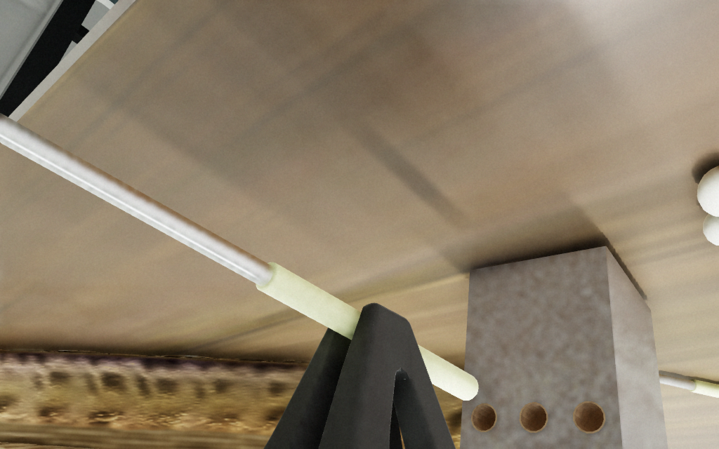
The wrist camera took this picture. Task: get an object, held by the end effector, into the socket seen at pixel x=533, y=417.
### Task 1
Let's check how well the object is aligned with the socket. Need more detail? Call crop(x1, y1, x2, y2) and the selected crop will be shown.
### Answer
crop(430, 299, 580, 449)
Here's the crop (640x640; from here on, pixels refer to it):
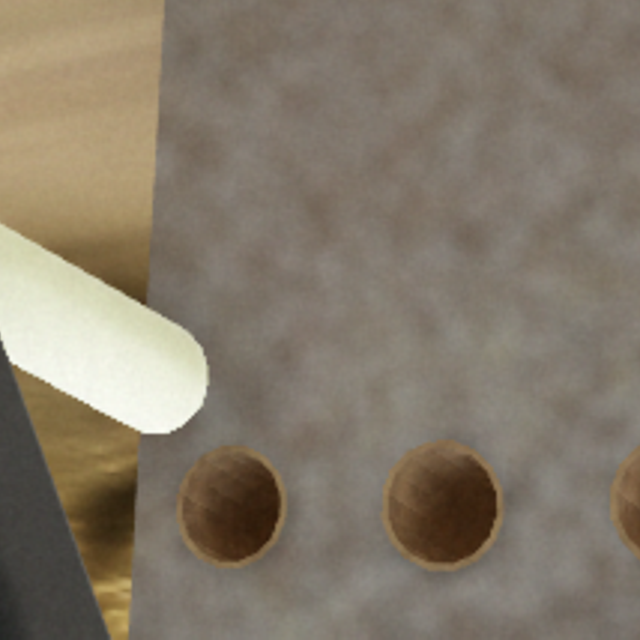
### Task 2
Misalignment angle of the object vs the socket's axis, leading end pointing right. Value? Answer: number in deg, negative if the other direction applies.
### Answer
2
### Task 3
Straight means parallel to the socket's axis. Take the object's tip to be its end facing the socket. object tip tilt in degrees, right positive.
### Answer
2
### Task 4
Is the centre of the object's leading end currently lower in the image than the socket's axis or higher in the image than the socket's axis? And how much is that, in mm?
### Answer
4.2 mm higher
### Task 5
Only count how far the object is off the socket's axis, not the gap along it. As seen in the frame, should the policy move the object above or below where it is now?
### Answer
Below
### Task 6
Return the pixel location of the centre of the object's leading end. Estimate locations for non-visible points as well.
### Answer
(174, 387)
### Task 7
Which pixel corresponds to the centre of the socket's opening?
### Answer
(441, 504)
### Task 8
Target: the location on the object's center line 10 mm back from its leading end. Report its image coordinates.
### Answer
(95, 343)
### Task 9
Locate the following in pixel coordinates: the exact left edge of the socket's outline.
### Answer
(387, 516)
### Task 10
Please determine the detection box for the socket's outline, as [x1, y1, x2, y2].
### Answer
[387, 447, 496, 563]
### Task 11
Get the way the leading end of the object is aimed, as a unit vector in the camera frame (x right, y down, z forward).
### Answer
[0.63, 0.47, 0.62]
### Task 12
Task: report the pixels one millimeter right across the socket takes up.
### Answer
13.9
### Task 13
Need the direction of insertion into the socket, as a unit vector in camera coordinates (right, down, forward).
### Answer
[0.60, 0.49, 0.63]
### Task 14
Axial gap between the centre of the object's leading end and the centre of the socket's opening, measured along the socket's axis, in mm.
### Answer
21.0 mm
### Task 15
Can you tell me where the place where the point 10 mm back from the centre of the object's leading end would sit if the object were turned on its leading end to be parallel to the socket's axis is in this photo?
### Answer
(100, 341)
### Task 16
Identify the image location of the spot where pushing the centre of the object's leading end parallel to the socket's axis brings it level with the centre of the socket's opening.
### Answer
(311, 472)
